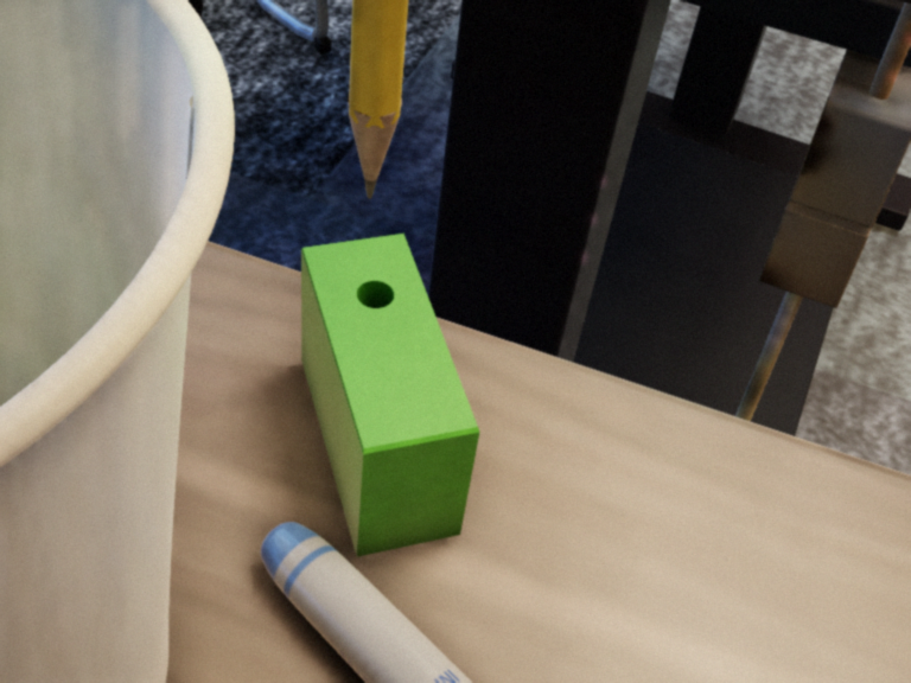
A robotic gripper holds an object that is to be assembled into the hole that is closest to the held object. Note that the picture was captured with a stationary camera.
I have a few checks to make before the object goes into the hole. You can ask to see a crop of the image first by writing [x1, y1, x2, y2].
[90, 10, 510, 430]
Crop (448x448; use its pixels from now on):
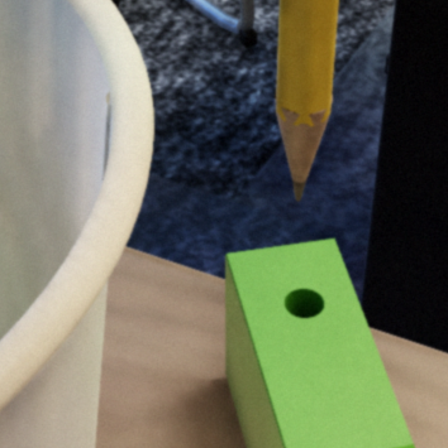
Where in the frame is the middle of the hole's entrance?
(304, 303)
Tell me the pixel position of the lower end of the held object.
(298, 199)
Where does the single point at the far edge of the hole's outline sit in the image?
(305, 288)
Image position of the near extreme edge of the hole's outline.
(303, 318)
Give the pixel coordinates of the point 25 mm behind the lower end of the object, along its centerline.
(306, 46)
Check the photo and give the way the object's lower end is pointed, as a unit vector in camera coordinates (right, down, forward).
[-0.10, 0.66, 0.74]
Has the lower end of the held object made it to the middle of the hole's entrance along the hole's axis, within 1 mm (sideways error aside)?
no
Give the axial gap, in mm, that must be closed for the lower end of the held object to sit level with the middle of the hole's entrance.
26.3 mm
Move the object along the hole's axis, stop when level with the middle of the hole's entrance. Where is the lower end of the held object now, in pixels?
(291, 326)
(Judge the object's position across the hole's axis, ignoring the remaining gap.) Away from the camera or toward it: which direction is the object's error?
Toward the camera.
